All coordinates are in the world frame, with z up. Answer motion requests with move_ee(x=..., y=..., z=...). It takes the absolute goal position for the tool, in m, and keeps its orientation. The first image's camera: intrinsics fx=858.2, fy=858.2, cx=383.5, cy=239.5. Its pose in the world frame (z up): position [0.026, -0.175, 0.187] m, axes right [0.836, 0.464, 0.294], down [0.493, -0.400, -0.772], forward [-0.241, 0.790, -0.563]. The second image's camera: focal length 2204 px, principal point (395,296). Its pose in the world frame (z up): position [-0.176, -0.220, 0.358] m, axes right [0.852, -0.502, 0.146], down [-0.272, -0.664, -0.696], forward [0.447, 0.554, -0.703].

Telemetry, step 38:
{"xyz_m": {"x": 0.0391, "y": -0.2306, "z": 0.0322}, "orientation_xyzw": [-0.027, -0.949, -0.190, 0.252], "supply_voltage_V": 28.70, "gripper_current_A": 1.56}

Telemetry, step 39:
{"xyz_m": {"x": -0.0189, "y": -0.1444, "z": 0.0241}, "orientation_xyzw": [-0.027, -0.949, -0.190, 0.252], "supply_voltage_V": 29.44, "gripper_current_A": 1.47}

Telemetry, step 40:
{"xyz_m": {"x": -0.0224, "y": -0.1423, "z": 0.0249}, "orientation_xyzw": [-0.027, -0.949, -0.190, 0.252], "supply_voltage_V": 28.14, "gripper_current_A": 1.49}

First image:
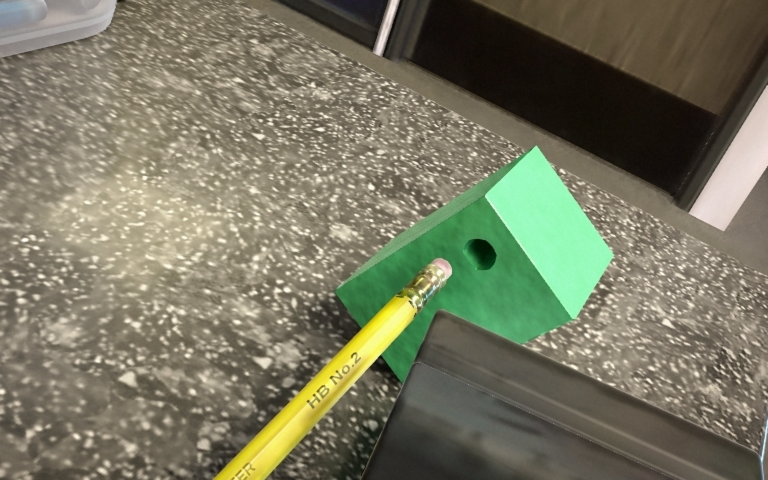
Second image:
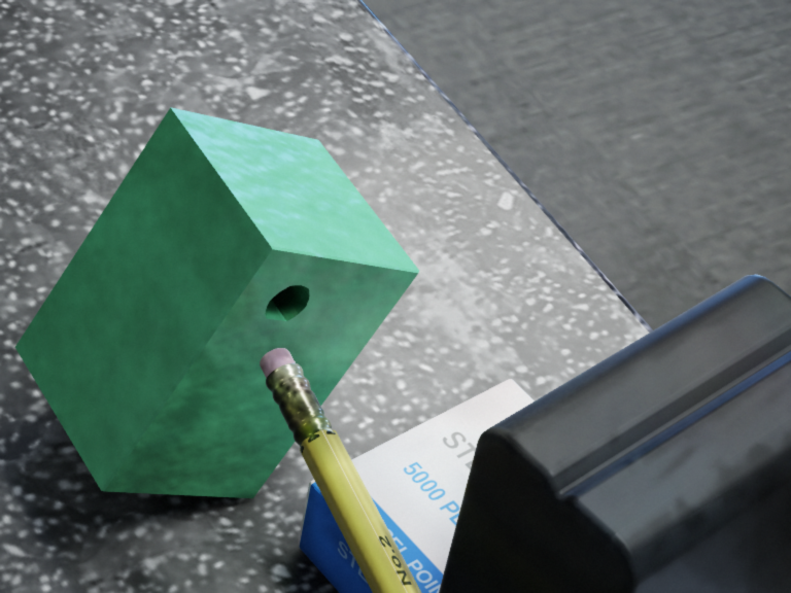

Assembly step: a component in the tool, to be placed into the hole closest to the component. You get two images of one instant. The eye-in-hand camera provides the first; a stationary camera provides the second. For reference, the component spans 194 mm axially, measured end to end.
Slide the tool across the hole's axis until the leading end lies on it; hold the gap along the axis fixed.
move_ee(x=-0.0160, y=-0.1423, z=0.0295)
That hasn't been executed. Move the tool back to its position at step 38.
move_ee(x=0.0391, y=-0.2306, z=0.0322)
